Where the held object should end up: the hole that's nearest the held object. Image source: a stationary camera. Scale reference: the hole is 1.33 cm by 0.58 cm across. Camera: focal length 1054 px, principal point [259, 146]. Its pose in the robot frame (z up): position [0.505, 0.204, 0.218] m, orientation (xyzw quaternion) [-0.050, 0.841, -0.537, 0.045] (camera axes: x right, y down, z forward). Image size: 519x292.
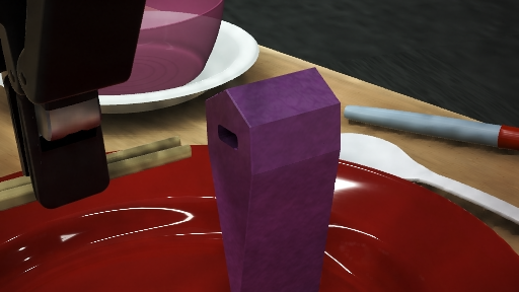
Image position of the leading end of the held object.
[184, 146]

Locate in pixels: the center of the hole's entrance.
[227, 137]

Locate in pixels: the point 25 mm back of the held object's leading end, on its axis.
[113, 165]

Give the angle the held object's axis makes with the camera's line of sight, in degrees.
68

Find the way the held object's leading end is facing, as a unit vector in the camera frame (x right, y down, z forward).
[0.87, -0.24, 0.43]

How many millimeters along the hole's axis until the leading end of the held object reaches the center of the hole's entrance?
18.7 mm

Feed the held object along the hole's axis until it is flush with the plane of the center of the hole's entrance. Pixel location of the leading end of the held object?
[233, 132]

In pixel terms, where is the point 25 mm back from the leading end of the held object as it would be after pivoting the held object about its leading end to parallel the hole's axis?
[114, 165]

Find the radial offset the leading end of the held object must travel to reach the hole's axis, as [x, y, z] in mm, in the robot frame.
[2.5, -3.0, -3.0]

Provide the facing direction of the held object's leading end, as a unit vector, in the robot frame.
[-0.80, -0.61, 0.02]

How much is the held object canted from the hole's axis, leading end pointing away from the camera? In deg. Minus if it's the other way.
-3

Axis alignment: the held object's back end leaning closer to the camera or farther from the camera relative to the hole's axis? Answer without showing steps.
farther

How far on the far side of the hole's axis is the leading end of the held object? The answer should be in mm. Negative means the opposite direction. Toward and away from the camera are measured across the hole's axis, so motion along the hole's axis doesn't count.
-4.9

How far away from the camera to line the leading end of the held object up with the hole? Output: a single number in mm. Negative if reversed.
4.9

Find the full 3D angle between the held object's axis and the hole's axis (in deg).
3
